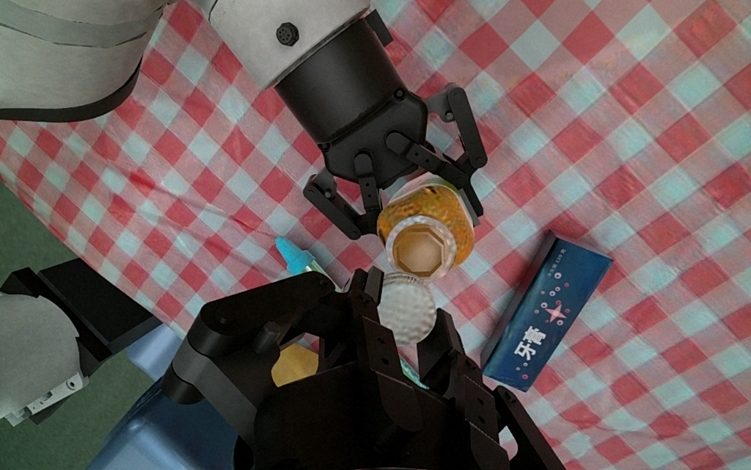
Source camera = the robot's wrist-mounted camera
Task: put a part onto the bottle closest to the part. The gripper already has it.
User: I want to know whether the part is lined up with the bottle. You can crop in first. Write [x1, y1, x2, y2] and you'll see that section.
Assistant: [320, 220, 480, 380]
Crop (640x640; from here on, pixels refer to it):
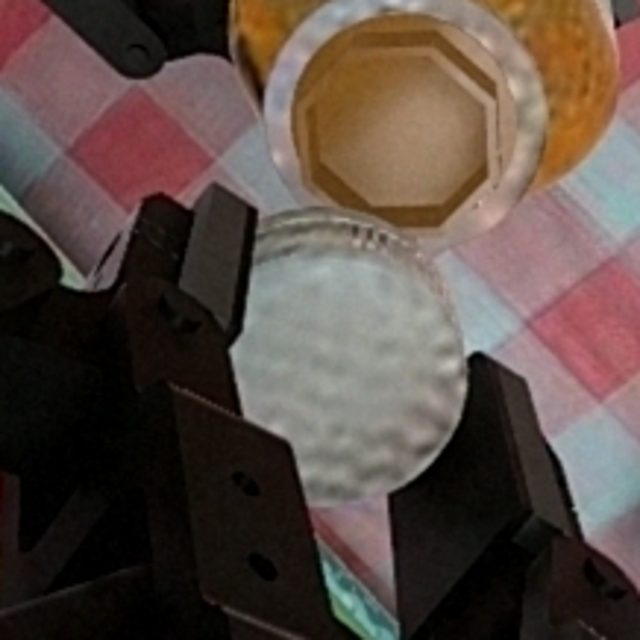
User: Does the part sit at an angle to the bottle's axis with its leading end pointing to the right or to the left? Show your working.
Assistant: Leading end at [321, 333]
10 mm back along its center line: [322, 370]
If it were straight, that would be at [311, 369]
The difference has a component of 11.2 px to the right
At about 8.13 px/mm, that's 11.2 / 8.13 = 1.4 mm
Its tail end leans asin(1.4 / 10) = 8° that way, so its leading end points to the left
=> left
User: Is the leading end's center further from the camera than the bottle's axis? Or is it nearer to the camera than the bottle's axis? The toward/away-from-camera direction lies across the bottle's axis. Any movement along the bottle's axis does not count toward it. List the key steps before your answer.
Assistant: Leading end at [321, 333], bottle at [396, 144]
Gap along the axis ≈ 23.6 mm
Pushed straight on, it lands at [342, 262]
Its miss has a component of 128.0 px further from the camera
Scale that way ≈ 6.51 px/mm
Offset = 128.0 / 6.51 = 19.7 mm
=> further
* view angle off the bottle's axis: 19 degrees
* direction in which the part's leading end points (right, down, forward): [0.05, -0.27, 0.96]
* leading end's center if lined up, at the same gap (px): [381, 204]
